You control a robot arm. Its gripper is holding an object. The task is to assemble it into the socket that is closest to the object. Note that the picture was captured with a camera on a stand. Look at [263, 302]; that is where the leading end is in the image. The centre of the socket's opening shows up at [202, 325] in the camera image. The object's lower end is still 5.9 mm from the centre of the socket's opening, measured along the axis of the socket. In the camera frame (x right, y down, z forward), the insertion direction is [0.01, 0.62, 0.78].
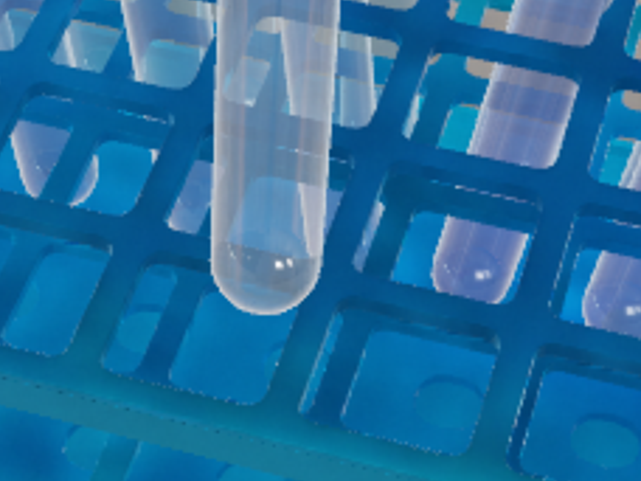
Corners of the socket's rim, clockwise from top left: [149, 247], [308, 284], [259, 408], [94, 367]
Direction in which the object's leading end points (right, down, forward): [-0.03, 0.76, 0.64]
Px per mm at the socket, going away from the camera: 7.0
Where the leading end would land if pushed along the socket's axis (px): [263, 337]
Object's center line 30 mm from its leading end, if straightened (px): [263, 102]

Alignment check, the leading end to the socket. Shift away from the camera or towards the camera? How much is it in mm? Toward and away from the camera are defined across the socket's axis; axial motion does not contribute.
Away, 1.9 mm

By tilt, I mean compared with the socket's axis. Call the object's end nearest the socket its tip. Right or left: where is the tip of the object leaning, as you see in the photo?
left

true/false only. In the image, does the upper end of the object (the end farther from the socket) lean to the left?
false

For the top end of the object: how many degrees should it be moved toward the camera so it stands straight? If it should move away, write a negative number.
+11.2°

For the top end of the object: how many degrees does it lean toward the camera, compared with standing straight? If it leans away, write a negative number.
-11.2°
